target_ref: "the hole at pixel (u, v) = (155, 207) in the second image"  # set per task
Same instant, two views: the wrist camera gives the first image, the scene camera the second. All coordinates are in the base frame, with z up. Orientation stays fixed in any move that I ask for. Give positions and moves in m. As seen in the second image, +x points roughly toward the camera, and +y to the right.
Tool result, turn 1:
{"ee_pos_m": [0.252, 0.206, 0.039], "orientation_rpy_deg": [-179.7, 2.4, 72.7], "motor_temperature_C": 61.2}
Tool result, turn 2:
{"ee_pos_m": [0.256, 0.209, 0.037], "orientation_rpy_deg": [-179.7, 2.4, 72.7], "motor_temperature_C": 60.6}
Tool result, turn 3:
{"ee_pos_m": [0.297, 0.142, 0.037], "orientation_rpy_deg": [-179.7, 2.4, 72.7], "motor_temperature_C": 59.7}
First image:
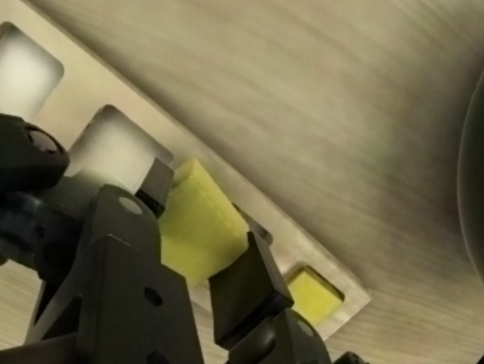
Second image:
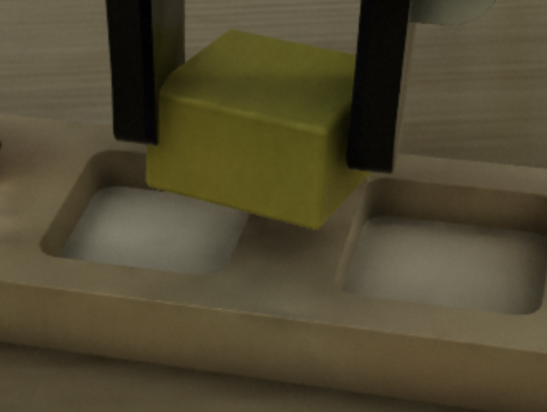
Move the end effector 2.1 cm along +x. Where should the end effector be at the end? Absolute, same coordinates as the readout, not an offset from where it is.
[0.318, 0.142, 0.037]
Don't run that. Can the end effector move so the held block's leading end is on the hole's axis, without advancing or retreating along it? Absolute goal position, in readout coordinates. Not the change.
[0.283, 0.123, 0.037]
